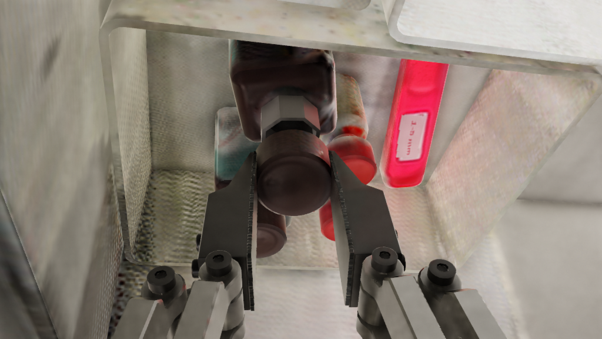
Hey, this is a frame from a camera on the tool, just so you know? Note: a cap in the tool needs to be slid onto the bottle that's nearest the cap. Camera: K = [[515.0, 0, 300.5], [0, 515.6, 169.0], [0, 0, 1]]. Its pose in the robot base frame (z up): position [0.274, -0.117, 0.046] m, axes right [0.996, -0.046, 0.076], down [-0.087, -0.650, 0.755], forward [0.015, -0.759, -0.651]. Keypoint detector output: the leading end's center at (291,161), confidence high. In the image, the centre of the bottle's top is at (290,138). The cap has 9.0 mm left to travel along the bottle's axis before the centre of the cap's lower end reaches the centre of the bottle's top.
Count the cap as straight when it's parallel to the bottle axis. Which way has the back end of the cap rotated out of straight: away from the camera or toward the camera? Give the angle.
Toward the camera, 14°
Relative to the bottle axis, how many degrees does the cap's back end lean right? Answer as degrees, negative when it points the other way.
0
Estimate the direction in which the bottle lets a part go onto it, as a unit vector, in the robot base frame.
[0.00, 0.00, -1.00]
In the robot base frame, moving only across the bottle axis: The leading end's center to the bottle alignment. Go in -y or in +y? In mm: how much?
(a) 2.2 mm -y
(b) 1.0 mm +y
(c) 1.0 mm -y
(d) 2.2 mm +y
d
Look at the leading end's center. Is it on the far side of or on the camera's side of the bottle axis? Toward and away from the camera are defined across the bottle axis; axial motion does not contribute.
Far side
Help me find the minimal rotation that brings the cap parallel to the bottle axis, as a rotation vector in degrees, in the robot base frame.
[14, 0, 0]
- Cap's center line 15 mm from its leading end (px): (293,187)
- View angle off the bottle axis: 46°
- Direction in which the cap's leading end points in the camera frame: [-0.06, -0.58, 0.81]
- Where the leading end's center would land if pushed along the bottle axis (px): (290,143)
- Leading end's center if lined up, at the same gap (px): (292,157)
